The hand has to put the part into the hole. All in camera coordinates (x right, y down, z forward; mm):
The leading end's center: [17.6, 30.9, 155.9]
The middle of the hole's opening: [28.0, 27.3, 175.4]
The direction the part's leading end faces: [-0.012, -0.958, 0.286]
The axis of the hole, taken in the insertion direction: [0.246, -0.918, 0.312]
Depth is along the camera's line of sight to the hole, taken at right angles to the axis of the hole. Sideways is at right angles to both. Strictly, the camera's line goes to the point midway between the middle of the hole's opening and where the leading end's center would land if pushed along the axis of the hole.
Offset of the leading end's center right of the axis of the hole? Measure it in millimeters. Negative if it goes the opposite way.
-6.0

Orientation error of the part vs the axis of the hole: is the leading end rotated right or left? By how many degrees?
15 degrees left

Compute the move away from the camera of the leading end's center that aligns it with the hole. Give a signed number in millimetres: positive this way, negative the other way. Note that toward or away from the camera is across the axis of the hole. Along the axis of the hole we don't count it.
18.0

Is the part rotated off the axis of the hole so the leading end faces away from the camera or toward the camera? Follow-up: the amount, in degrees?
4 degrees toward
